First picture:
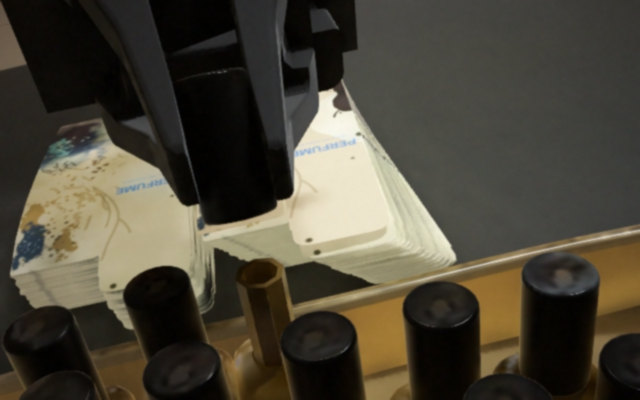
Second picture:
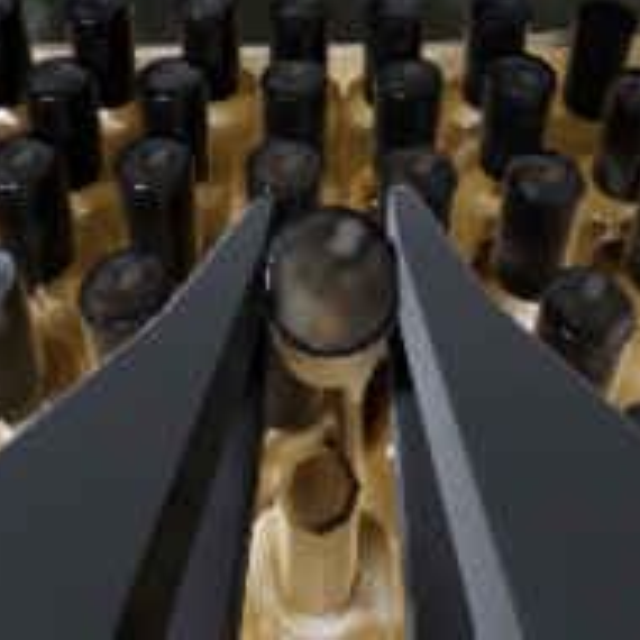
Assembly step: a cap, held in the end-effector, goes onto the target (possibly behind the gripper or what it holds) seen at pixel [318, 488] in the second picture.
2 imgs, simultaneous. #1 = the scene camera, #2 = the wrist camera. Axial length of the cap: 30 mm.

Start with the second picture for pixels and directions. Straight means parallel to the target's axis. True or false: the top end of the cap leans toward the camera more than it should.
True
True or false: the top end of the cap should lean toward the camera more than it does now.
False
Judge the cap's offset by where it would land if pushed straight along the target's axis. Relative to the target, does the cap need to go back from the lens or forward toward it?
Forward toward the lens, 9.9 mm.
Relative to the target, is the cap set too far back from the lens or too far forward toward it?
Too far back from the lens, 9.9 mm.
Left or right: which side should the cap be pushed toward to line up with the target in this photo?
left
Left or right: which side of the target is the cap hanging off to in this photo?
right
